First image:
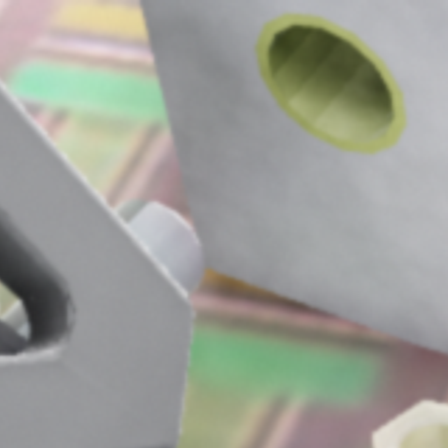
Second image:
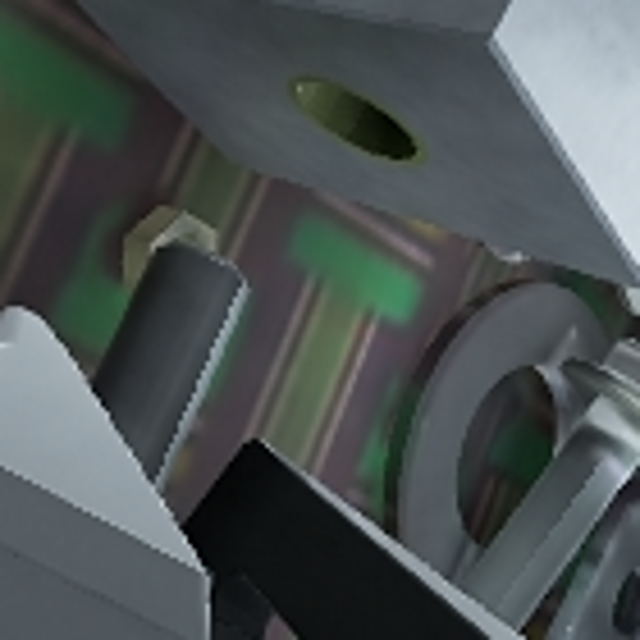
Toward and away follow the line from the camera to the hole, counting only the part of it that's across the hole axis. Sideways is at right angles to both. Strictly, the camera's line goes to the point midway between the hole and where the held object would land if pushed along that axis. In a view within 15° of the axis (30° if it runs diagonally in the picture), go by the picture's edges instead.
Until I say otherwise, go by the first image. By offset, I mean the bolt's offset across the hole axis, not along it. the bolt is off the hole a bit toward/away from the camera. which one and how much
away, 5.9 mm
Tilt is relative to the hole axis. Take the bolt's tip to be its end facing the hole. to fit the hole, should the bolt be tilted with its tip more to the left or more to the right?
left
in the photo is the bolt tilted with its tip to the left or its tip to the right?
right
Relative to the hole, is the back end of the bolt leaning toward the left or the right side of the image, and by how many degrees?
Toward the left side, 4 degrees
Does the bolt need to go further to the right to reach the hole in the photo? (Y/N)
Y
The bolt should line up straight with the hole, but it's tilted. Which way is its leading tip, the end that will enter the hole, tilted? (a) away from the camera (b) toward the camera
a
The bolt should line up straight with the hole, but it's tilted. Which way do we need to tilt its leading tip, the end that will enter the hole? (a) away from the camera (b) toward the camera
b
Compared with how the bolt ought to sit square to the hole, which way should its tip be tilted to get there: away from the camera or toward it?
Toward it
